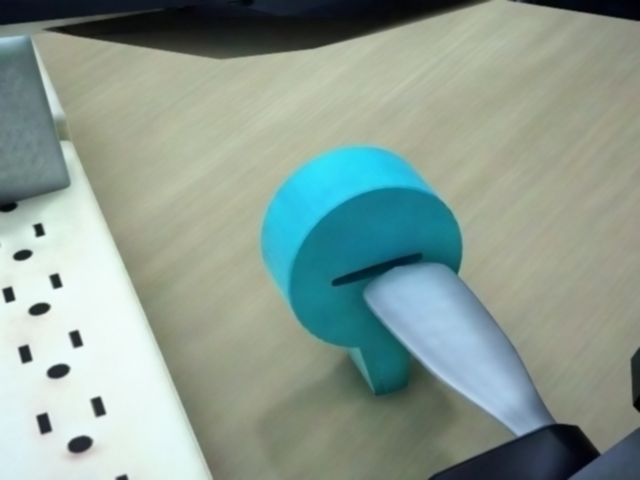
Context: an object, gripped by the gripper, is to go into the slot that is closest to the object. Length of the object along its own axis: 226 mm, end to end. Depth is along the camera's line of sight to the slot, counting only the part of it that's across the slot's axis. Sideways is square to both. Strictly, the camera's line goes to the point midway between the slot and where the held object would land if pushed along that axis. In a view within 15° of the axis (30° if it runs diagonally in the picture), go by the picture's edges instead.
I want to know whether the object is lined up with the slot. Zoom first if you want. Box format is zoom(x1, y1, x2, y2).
zoom(290, 150, 550, 410)
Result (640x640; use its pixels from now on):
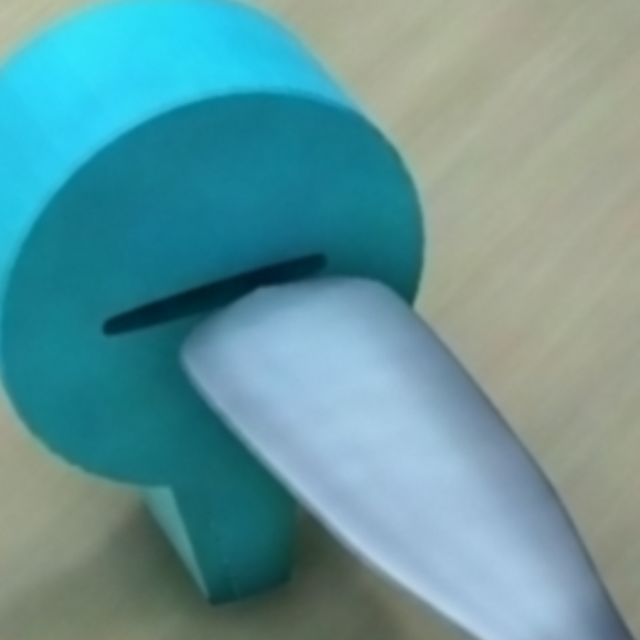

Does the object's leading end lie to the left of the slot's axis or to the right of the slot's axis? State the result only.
Right

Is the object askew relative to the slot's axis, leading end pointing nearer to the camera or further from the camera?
Nearer

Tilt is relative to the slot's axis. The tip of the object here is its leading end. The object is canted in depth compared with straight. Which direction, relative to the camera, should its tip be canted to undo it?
Away from the camera

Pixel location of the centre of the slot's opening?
(215, 295)

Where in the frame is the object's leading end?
(261, 294)

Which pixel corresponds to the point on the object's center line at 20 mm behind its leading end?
(352, 407)

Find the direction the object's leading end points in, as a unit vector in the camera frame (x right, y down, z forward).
[-0.37, -0.50, 0.78]

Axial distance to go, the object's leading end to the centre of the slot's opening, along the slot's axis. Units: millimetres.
2.9 mm

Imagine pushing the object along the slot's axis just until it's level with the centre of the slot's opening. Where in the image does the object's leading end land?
(249, 279)

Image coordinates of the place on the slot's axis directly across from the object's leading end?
(227, 310)

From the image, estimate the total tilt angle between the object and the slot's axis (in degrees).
3
